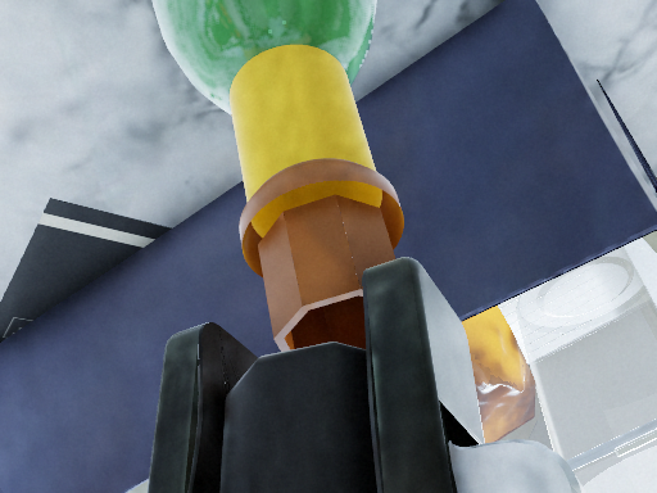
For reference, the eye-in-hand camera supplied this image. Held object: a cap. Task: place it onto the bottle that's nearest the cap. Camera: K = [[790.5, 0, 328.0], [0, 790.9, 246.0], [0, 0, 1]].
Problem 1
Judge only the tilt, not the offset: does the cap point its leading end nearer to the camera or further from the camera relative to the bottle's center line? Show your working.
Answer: If it were straight, the cap would be seen about 62° from end-on
It's seen about 61° from end-on
Its back end leans 62 - 61 = 1° nearer to the camera, so its leading end points further from the camera
Answer: Further
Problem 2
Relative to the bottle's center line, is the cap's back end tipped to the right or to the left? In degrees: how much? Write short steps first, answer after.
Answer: Leading end at (324, 389)
10 mm back along its center line: (327, 457)
If it were straight, that would be at (338, 457)
The difference has a component of 11.2 px to the left
At about 7.7 px/mm, that's 11.2 / 7.7 = 1.5 mm
Its back end leans asin(1.5 / 10) = 9° that way, so its leading end points to the right
Answer: Left, 9 deg
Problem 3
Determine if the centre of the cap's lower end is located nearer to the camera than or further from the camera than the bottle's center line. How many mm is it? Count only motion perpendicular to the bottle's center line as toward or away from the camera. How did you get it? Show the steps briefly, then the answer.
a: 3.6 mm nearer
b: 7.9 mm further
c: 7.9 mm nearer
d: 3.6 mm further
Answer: Leading end at (324, 389), bottle at (347, 333)
Gap along the axis ≈ 10.2 mm
Pushed straight on, it lands at (312, 328)
Its miss has a component of 13.0 px nearer to the camera
Scale that way ≈ 3.61 px/mm
Offset = 13.0 / 3.61 = 3.6 mm
Answer: a
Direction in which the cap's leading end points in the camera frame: [-0.04, -0.77, 0.64]
